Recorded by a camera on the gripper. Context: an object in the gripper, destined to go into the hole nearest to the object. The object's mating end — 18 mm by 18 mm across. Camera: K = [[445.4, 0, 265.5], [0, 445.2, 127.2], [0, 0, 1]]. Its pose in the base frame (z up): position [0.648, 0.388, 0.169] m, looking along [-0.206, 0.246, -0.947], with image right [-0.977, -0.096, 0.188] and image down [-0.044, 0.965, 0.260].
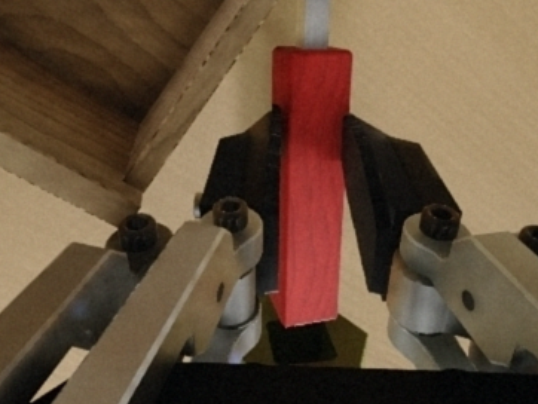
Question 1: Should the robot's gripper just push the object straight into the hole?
Not yet. Twist the object 6° clockwise, as seen from its rear end. Then slide it straight in.

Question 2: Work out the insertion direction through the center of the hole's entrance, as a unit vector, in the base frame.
[-0.07, 1.00, 0.00]

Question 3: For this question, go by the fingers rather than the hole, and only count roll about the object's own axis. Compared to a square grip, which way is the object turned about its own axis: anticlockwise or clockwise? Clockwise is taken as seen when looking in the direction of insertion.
Anticlockwise

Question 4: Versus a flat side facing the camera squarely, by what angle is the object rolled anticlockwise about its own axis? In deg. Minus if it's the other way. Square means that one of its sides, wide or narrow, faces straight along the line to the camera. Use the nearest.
21

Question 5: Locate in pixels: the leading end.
[301, 307]

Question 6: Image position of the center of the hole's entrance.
[300, 339]

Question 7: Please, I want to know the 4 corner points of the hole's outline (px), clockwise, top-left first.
[264, 321], [321, 316], [339, 359], [275, 366]

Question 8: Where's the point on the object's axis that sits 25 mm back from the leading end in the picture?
[304, 236]

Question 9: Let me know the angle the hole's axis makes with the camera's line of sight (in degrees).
50

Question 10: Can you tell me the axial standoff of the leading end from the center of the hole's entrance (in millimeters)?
12

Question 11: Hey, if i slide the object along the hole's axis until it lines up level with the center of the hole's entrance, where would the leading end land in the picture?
[300, 339]

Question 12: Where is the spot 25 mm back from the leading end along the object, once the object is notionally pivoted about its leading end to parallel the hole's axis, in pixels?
[305, 237]
